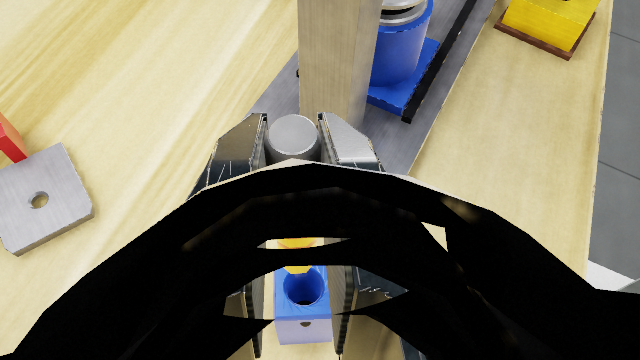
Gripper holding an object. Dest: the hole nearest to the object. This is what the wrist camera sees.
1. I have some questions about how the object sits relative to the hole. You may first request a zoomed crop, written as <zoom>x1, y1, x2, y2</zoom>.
<zoom>240, 220, 360, 340</zoom>
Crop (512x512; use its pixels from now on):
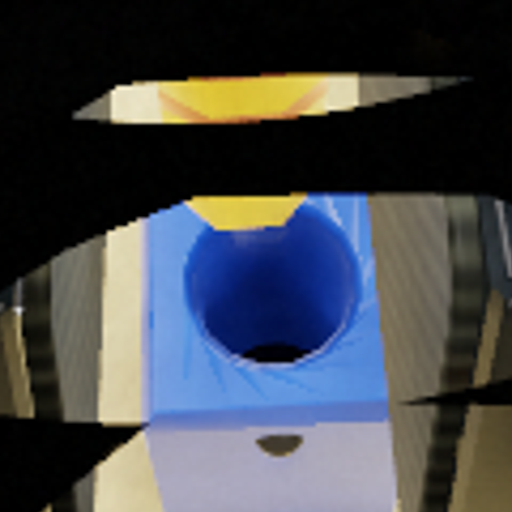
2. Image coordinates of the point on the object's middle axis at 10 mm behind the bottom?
(242, 104)
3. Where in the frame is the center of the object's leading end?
(244, 157)
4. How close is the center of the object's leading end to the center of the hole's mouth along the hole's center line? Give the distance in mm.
31.1 mm
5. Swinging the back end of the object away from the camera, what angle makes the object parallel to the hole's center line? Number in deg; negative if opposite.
-1
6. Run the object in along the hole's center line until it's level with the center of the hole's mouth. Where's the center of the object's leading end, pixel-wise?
(251, 283)
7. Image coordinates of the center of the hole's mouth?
(272, 282)
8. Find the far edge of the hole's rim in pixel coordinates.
(269, 202)
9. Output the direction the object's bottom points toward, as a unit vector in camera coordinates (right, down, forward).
[-0.03, 0.52, 0.85]
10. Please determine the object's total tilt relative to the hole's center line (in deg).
1°
